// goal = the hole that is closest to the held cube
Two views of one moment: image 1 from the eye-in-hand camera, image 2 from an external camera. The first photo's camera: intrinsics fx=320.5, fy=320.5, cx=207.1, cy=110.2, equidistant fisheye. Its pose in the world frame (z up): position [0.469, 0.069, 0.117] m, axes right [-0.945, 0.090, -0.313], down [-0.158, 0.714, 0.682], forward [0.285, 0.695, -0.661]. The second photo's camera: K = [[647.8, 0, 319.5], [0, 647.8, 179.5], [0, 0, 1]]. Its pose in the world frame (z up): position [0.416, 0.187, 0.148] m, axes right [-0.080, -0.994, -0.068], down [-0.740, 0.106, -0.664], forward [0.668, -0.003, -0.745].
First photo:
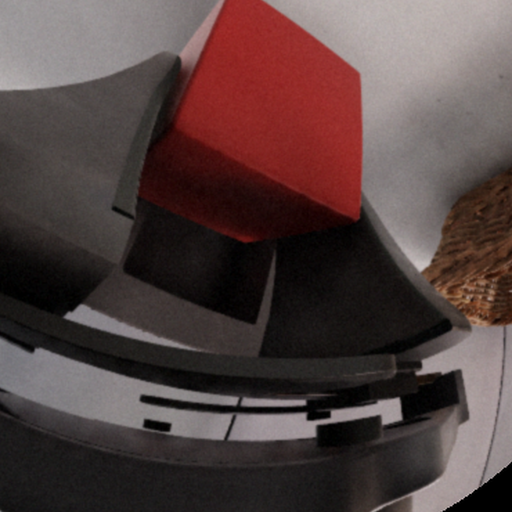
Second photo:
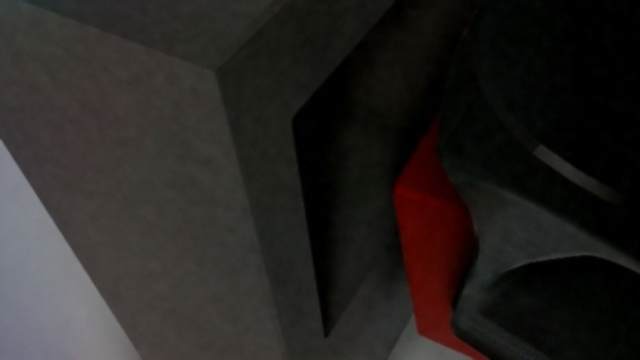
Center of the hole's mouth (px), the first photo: [217, 234]
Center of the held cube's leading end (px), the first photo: [204, 154]
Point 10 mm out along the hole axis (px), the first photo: [233, 229]
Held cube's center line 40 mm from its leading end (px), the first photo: [273, 105]
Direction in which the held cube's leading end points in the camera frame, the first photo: [-0.45, 0.42, 0.79]
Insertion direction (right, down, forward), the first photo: [-0.49, 0.48, 0.73]
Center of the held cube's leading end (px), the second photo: [459, 173]
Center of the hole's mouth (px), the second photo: [397, 136]
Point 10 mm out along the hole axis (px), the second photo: [456, 157]
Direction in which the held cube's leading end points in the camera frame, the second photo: [-0.84, -0.29, 0.45]
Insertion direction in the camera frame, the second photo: [-0.85, -0.35, 0.39]
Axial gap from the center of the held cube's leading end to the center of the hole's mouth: 5.3 mm
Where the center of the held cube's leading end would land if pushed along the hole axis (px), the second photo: [434, 164]
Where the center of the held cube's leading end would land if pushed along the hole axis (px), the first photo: [197, 159]
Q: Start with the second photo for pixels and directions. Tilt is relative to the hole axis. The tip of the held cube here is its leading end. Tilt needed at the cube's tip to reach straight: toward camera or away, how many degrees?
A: Toward, 4°
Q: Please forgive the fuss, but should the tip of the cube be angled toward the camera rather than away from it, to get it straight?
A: Yes
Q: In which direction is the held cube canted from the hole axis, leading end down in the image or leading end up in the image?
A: Down
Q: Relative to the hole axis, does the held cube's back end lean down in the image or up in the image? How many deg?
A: Up, 4°
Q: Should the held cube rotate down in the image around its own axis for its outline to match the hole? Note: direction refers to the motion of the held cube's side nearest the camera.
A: No
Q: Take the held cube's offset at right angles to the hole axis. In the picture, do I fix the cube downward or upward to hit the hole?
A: Fix it upward in the picture.
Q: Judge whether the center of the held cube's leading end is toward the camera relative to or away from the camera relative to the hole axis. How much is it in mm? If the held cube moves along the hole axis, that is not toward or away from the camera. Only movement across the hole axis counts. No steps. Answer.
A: Away, 28.3 mm
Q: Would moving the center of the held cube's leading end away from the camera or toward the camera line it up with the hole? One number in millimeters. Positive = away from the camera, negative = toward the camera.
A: -28.3
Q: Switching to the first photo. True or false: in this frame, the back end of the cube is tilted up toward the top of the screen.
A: False
